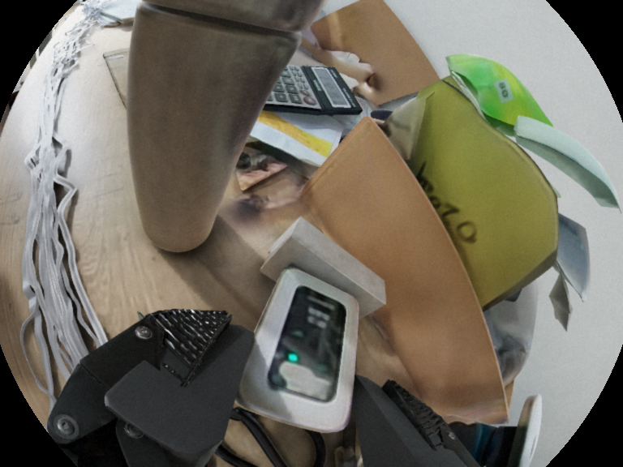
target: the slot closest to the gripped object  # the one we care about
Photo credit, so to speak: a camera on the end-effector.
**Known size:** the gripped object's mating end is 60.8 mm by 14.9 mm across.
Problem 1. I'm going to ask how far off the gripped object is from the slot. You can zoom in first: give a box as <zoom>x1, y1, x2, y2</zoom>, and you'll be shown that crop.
<zoom>190, 217, 440, 467</zoom>
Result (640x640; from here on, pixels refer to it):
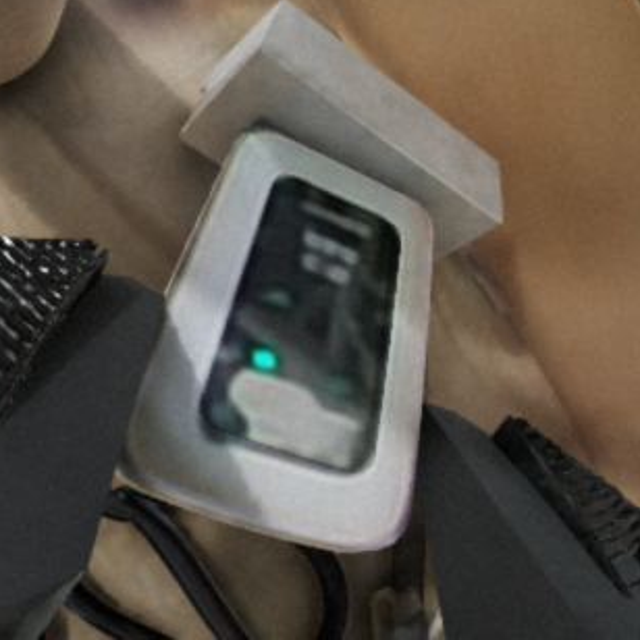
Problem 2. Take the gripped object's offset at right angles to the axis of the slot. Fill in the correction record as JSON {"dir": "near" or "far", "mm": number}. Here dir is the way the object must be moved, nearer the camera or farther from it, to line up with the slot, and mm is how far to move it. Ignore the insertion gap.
{"dir": "far", "mm": 6.4}
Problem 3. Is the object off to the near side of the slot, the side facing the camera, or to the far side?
near
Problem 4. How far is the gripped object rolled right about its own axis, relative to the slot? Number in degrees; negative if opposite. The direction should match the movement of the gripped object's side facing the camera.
-11
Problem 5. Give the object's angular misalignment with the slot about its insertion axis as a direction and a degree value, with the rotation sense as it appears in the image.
anticlockwise 11 deg
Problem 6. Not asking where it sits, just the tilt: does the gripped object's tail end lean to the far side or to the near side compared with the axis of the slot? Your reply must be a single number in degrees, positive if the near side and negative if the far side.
0
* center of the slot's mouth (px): (331, 190)
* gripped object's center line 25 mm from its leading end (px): (318, 245)
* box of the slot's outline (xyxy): [225, 111, 432, 253]
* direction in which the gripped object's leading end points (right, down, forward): [0.19, -0.53, 0.83]
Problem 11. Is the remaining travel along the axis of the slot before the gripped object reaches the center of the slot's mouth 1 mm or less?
yes
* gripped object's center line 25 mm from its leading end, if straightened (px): (319, 245)
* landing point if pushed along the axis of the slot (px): (334, 176)
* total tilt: 0°
